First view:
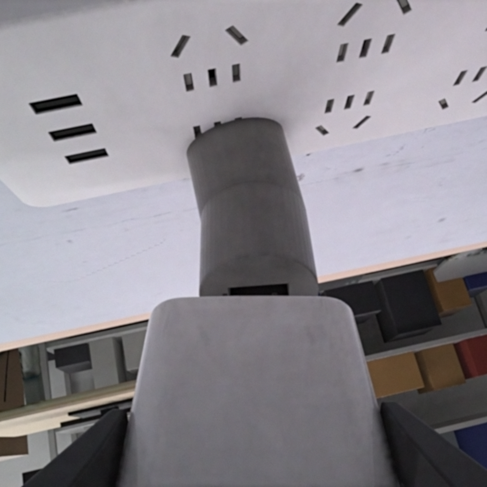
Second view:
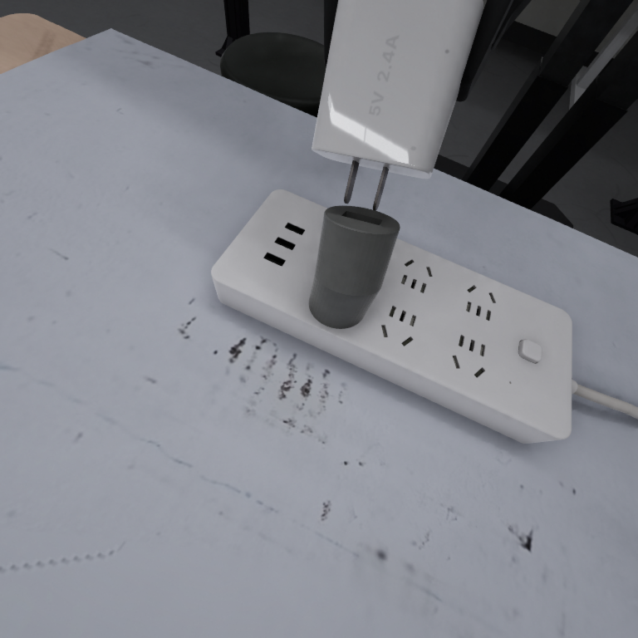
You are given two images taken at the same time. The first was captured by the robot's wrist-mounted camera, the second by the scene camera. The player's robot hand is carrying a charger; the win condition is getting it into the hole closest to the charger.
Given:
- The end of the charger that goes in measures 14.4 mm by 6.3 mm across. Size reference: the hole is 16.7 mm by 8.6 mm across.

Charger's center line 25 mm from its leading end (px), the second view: [376, 142]
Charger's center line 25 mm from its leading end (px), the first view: [251, 366]
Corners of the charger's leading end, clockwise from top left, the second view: [343, 203], [346, 203], [377, 210], [374, 210]

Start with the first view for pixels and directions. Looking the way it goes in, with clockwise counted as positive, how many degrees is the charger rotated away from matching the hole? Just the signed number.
+4.6
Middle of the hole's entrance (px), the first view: [259, 295]
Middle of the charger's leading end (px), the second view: [360, 207]

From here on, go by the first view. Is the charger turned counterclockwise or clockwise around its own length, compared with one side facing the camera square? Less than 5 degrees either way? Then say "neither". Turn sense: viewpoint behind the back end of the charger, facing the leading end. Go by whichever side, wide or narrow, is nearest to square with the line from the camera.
neither
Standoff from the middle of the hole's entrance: 3.3 mm

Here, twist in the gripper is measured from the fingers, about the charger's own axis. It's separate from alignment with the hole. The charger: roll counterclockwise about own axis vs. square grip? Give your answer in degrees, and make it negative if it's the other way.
-1.8
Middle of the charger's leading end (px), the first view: [249, 297]

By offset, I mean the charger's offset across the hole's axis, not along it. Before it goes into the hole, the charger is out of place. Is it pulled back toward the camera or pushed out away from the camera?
Pulled back
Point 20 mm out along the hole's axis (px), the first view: [263, 358]
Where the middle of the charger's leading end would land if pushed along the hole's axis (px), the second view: [358, 214]
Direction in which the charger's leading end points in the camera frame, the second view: [-0.21, 0.90, 0.39]
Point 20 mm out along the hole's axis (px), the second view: [374, 167]
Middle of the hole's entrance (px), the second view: [362, 217]
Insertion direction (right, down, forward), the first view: [-0.03, -0.72, 0.69]

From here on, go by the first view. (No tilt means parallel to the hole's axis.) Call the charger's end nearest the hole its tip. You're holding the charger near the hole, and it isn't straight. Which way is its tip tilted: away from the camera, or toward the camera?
away
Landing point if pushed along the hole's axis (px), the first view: [249, 288]

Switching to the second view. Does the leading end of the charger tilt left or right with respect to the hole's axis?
Left

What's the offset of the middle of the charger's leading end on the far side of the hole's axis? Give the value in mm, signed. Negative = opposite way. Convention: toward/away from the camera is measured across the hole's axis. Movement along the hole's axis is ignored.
3.7

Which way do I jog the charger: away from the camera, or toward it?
toward
